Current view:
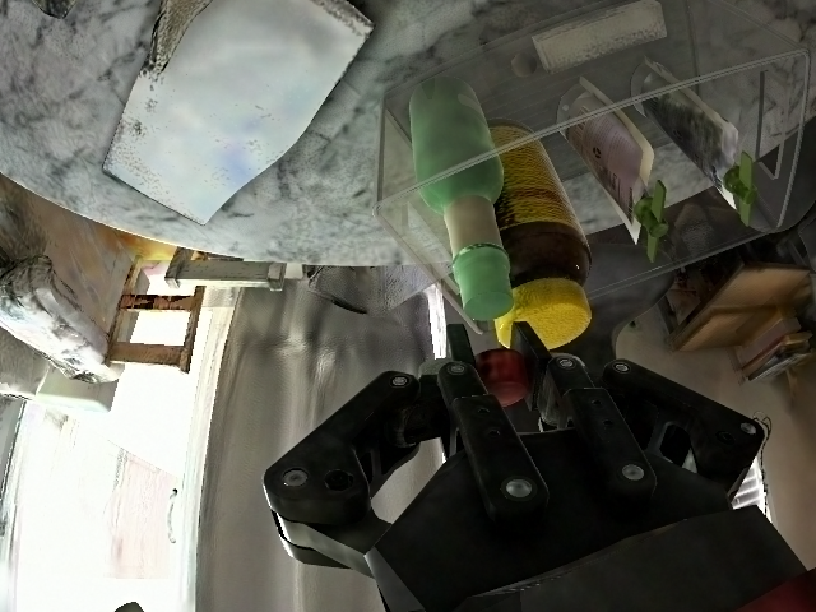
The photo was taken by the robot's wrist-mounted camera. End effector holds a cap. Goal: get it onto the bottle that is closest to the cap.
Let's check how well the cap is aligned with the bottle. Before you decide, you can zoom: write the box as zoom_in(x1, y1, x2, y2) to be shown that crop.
zoom_in(380, 250, 570, 440)
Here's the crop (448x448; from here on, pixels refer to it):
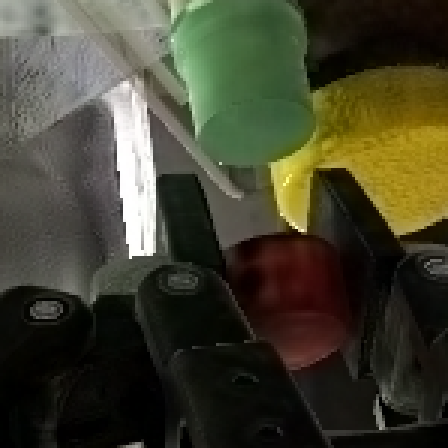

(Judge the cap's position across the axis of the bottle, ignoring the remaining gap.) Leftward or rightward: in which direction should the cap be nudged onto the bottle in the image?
Rightward

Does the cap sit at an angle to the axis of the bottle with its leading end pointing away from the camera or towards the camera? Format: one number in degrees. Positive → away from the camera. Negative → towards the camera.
5.1

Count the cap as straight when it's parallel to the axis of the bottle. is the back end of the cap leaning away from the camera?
no

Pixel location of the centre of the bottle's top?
(257,134)

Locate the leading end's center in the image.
(268,271)

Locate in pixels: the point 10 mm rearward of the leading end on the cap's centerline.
(277,324)

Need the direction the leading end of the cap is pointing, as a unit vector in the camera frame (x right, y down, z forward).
[-0.04, -0.76, 0.64]

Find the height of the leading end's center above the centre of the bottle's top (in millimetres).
26.6 mm

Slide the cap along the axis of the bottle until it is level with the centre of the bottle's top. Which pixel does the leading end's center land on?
(245,138)

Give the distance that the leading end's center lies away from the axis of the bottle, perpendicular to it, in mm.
2.3 mm
